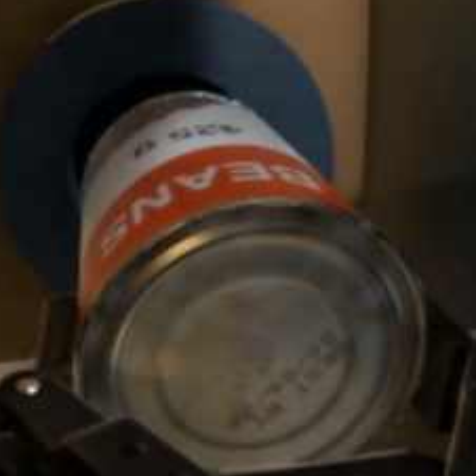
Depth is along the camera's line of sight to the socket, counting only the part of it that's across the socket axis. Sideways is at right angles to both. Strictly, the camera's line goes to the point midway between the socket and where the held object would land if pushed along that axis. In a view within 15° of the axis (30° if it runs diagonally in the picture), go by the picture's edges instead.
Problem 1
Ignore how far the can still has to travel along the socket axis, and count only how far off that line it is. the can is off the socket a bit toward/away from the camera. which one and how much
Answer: away, 4.1 mm
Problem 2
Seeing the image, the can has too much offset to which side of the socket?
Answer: The right
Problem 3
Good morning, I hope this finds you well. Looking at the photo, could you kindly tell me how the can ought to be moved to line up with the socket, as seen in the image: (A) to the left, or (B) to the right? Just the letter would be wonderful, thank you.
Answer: A
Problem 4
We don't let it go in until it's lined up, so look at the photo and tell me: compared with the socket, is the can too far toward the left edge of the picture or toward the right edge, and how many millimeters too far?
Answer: Toward the right edge, 3.5 mm
